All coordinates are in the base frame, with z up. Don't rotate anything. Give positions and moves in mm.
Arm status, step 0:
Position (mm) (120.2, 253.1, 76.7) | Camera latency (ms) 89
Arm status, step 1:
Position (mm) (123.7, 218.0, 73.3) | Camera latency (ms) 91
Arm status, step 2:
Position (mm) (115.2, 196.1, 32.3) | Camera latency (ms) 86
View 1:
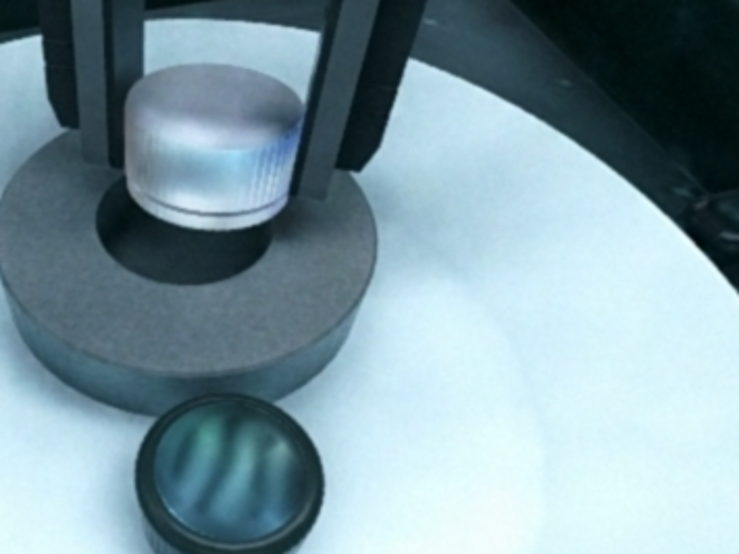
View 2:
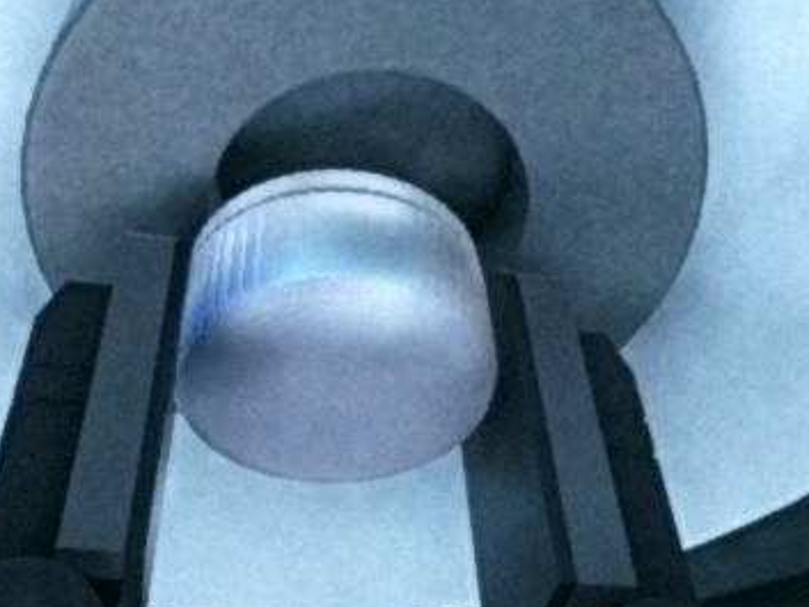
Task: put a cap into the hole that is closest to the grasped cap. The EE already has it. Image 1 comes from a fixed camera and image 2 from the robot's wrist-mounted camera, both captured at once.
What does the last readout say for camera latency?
86 ms
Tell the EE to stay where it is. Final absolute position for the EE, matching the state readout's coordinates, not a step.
(115.2, 196.1, 32.3)
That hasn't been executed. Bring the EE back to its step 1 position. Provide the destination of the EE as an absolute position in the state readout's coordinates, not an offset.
(123.7, 218.0, 73.3)
